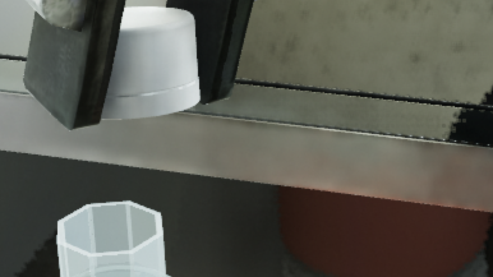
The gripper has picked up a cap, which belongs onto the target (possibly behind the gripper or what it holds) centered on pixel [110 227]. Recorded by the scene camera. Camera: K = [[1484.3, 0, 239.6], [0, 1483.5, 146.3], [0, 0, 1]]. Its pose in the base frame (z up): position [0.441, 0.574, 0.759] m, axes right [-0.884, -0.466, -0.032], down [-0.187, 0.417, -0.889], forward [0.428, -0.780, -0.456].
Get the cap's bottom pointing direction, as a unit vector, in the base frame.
[-0.12, 0.19, -0.98]
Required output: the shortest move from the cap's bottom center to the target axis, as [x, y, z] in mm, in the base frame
[0.1, 12.8, 0.0]
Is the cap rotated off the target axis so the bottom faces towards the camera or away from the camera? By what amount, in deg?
towards, 13°
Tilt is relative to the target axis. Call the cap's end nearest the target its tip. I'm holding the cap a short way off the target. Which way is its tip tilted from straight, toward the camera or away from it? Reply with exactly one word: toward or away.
toward
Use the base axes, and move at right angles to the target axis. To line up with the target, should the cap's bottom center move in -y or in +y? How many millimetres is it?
+y, 12.8 mm
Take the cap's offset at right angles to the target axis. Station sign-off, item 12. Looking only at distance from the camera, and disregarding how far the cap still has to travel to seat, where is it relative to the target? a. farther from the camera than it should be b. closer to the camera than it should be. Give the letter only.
a
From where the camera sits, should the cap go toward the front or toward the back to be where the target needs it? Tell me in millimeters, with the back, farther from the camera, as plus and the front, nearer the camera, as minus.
-10.5 mm
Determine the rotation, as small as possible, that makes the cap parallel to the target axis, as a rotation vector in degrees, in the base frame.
[-11, -7, 0]
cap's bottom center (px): [132, 103]
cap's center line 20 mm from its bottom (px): [126, 17]
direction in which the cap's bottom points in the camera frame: [0.05, 0.97, 0.25]
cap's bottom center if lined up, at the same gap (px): [101, 126]
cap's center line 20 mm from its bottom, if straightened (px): [126, 22]
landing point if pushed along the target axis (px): [139, 203]
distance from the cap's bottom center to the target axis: 12.8 mm
